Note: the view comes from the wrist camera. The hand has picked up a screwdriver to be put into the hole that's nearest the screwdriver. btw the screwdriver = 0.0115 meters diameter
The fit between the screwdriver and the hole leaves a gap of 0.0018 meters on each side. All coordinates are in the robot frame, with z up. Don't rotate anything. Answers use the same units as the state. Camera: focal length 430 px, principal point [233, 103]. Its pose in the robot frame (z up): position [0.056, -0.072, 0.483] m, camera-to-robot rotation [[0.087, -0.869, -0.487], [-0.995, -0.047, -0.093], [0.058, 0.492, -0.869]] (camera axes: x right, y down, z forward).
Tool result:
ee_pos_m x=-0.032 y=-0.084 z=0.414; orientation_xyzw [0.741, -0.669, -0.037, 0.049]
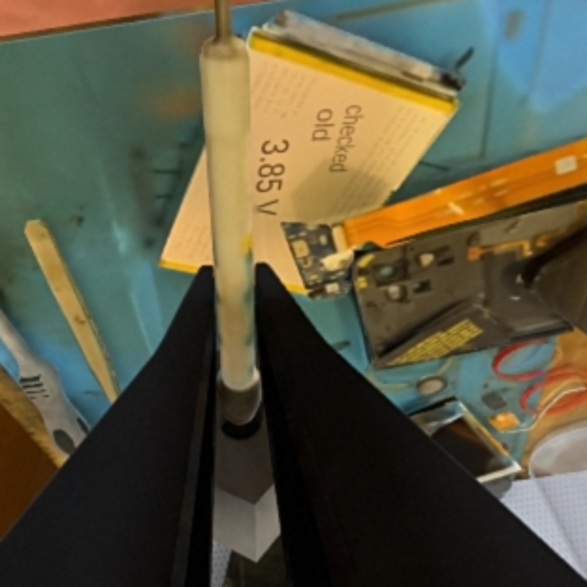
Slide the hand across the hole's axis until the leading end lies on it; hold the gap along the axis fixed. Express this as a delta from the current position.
x=0.000 y=0.000 z=-0.011
